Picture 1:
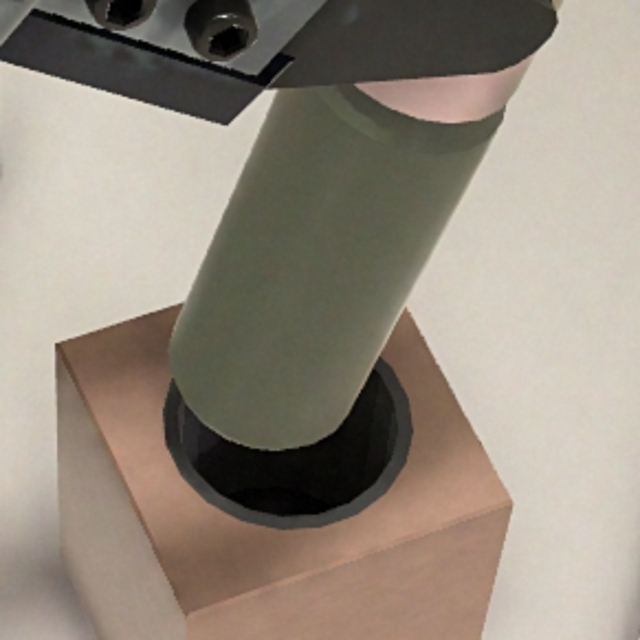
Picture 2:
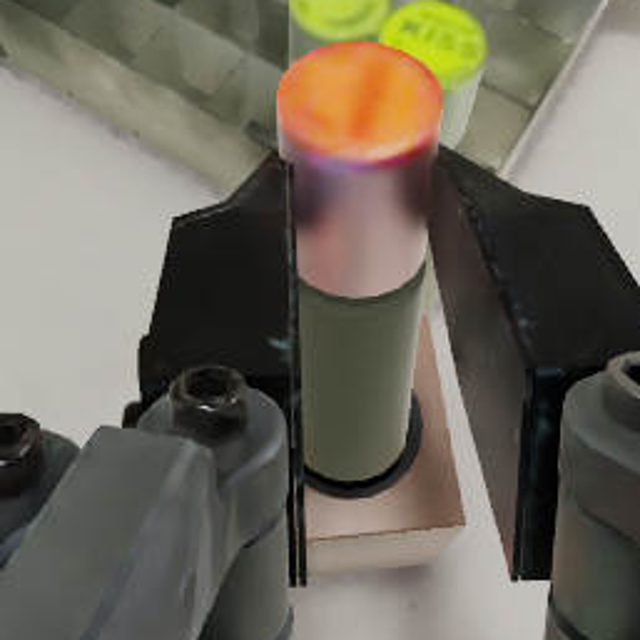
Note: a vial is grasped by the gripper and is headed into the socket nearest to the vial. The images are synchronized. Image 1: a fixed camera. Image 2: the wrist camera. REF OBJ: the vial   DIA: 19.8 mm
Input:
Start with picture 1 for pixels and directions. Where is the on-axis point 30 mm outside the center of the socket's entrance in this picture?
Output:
(306, 257)
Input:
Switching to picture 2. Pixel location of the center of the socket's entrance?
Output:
(348, 421)
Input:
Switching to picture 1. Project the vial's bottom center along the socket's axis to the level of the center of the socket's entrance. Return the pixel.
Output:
(252, 424)
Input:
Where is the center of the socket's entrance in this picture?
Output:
(288, 421)
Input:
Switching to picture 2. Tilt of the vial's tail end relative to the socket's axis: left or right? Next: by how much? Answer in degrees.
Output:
Left, 1 deg
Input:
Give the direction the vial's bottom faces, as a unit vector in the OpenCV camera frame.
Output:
[0.03, 0.73, 0.69]
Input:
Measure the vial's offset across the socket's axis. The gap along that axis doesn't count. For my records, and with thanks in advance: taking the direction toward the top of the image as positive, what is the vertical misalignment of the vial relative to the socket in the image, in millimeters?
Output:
-3.8 mm
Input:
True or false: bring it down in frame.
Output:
False
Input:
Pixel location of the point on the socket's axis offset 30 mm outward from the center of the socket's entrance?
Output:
(358, 370)
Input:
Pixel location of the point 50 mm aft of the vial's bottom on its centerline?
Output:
(354, 242)
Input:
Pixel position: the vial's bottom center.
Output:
(347, 431)
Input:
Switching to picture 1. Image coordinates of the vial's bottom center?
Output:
(255, 381)
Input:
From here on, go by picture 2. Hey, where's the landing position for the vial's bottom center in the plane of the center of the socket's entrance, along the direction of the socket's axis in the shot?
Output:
(344, 442)
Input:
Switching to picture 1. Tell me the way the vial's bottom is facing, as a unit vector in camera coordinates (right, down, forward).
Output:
[-0.33, 0.55, 0.77]
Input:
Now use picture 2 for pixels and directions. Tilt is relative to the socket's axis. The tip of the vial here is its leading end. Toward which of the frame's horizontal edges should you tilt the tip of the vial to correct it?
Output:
Toward the top edge
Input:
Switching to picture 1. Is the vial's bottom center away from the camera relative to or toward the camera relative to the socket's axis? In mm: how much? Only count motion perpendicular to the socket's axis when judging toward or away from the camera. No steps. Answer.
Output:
Toward, 0.8 mm
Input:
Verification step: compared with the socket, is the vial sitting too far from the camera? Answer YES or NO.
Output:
NO
